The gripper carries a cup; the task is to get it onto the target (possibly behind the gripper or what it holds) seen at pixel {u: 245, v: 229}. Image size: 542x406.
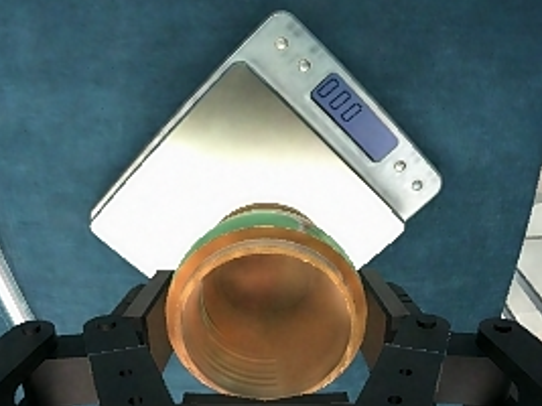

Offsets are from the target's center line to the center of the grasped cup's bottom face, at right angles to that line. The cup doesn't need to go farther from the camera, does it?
No, it doesn't.
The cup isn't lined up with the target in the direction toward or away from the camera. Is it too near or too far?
Too far
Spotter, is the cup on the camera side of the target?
No
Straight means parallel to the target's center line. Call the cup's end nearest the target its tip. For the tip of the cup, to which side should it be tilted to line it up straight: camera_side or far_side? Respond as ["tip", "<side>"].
["tip", "camera_side"]
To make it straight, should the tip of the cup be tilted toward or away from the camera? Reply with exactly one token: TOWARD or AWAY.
TOWARD
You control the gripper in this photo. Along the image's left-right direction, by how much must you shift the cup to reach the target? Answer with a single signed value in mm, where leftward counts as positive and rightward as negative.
+8.1 mm
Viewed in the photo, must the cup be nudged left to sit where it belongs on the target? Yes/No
Yes
